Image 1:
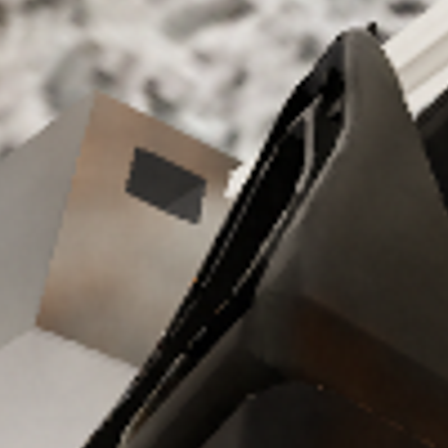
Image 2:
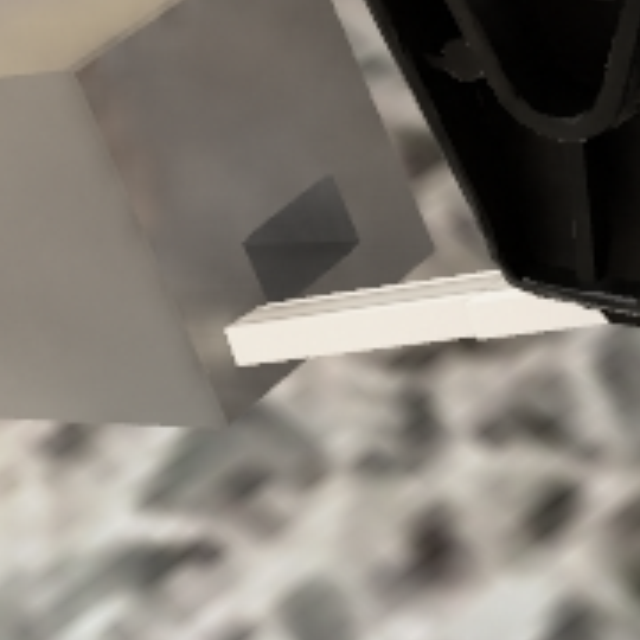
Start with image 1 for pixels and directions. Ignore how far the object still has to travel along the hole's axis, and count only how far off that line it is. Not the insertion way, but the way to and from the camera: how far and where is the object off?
8.8 mm too far from the camera

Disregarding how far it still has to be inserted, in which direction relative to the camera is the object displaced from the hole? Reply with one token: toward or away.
away

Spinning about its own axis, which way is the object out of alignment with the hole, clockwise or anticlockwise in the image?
It's out clockwise.

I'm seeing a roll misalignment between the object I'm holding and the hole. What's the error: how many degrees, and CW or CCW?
8° CW

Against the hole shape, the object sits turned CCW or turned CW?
CW

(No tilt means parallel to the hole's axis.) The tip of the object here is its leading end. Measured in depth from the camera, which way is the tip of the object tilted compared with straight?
Away from the camera

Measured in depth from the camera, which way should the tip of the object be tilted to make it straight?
Toward the camera

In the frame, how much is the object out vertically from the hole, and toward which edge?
6.1 mm, toward the bottom edge

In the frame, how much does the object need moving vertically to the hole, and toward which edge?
6.1 mm, toward the top edge

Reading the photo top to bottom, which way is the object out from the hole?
Toward the bottom
